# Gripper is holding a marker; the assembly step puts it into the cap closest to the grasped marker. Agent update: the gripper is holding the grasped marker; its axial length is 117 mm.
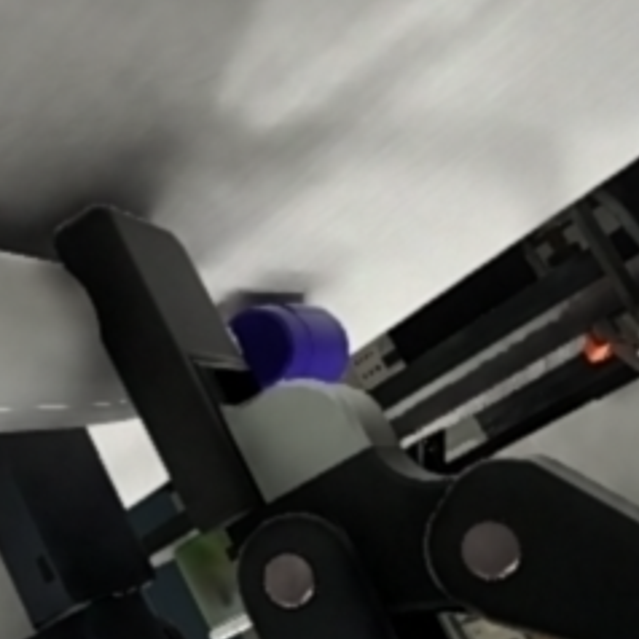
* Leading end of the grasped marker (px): (238, 360)
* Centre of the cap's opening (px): (255, 348)
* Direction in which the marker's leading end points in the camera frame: [0.38, -0.01, 0.92]
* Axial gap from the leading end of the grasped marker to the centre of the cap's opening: 15 mm
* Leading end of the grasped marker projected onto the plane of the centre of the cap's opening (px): (269, 361)
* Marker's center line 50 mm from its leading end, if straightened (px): (81, 359)
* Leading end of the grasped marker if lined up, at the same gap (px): (223, 347)

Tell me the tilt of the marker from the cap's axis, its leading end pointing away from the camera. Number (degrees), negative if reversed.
0.8

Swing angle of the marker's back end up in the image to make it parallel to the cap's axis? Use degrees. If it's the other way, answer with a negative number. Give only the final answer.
-1.1

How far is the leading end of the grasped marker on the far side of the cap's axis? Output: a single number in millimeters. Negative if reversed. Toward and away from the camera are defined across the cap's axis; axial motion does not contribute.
-3

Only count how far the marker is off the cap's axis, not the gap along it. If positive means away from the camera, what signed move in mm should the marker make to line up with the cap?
+3 mm
